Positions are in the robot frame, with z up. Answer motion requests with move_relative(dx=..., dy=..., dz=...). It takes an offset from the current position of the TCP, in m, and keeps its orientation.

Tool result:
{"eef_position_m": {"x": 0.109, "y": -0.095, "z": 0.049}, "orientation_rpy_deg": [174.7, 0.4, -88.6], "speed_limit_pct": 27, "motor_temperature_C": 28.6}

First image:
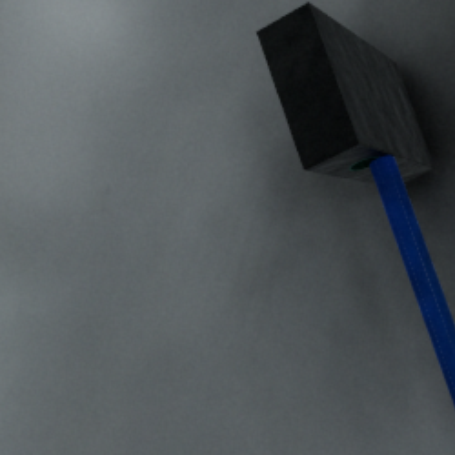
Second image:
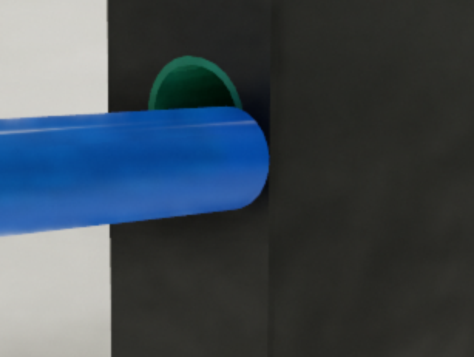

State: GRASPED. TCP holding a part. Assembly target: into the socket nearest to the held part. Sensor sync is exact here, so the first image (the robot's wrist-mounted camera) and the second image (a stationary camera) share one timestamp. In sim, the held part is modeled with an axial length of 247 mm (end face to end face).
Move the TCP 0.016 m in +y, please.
move_relative(dx=0.000, dy=0.016, dz=0.000)
